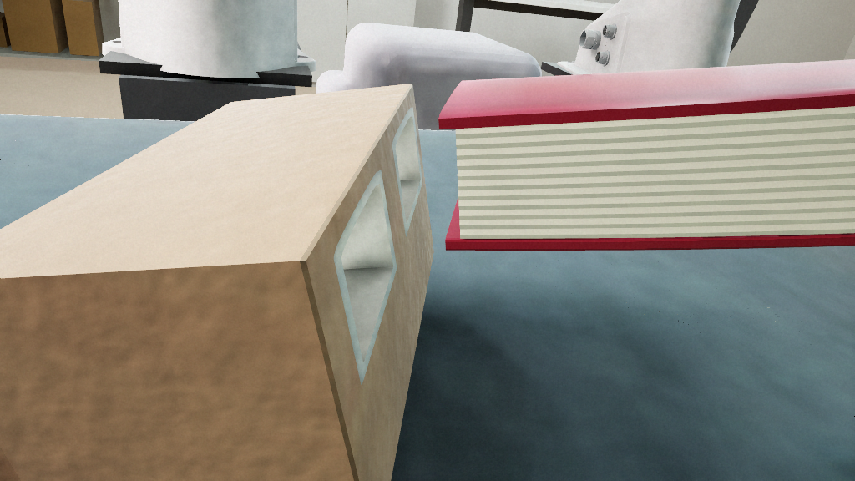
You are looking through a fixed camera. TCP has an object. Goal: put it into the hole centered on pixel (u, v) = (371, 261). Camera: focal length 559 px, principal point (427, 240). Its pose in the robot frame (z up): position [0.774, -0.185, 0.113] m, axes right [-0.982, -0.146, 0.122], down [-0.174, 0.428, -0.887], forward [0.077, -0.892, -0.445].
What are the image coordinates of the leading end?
(453, 154)
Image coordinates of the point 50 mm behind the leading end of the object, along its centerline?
(798, 144)
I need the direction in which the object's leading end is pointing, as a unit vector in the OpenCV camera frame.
[-0.99, 0.00, 0.15]
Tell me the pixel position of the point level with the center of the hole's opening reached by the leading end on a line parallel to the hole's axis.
(340, 163)
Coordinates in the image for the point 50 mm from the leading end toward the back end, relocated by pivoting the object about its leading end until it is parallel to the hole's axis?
(794, 125)
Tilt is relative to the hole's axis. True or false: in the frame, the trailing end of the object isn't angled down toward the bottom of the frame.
False
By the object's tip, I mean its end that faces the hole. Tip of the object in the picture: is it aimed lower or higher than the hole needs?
higher
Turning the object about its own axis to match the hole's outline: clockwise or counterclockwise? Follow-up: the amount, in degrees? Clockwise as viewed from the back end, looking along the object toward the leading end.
Counterclockwise, 3 degrees
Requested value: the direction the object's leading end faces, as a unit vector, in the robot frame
[0.98, 0.01, -0.19]
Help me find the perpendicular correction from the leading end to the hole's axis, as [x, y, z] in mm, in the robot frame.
[-4.9, -8.4, -21.8]
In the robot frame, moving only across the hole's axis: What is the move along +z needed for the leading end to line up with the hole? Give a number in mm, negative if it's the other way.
-21.8
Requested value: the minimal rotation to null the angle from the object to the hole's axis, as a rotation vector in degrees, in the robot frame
[0, 3, 2]
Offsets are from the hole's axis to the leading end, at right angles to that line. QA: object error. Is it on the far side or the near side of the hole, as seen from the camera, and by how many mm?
Near side, 16.2 mm
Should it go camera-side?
No.
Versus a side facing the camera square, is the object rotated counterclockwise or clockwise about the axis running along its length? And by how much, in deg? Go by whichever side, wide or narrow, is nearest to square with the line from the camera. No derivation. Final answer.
Counterclockwise, 15 degrees
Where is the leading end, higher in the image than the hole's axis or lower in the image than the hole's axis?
Higher
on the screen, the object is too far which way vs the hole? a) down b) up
b
